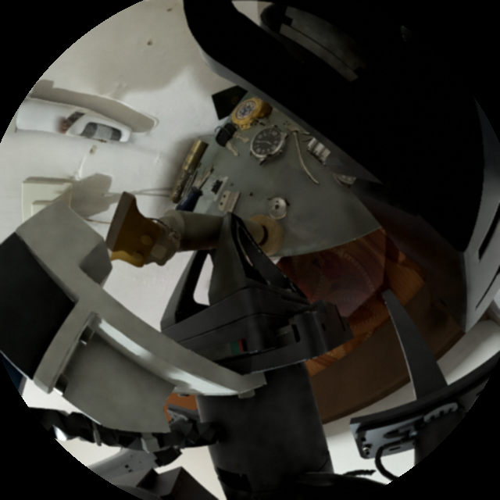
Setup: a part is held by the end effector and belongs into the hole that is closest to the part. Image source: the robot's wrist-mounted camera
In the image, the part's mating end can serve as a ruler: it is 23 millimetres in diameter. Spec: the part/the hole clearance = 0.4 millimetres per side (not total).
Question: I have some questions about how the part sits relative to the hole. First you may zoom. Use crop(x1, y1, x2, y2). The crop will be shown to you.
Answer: crop(200, 190, 300, 290)
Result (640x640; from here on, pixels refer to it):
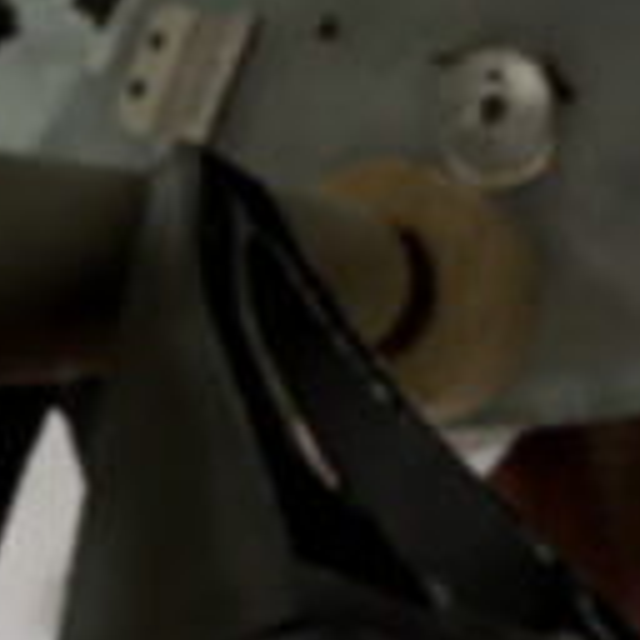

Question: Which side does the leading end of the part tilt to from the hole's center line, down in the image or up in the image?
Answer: Up

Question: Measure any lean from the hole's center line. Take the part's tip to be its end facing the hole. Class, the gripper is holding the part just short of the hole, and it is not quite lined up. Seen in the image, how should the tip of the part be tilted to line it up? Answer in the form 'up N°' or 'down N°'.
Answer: down 4°

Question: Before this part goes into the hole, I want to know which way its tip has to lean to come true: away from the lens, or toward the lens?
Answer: Toward the lens

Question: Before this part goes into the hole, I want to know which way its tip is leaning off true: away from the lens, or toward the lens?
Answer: Away from the lens

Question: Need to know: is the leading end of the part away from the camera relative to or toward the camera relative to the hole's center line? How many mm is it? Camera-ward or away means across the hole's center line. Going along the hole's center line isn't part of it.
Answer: Away, 1.5 mm

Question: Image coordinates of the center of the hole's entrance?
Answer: (369, 290)

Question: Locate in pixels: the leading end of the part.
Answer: (355, 277)

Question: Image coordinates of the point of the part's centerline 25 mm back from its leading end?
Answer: (277, 274)

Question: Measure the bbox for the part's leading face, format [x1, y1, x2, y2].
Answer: [301, 216, 412, 338]

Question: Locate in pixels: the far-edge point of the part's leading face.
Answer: (301, 268)

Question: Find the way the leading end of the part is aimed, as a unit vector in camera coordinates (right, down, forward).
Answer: [0.45, -0.07, 0.89]

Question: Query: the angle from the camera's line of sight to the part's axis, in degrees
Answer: 25 degrees

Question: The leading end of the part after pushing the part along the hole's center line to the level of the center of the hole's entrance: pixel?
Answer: (363, 278)

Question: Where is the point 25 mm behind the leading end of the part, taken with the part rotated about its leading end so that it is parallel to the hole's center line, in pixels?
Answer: (259, 259)
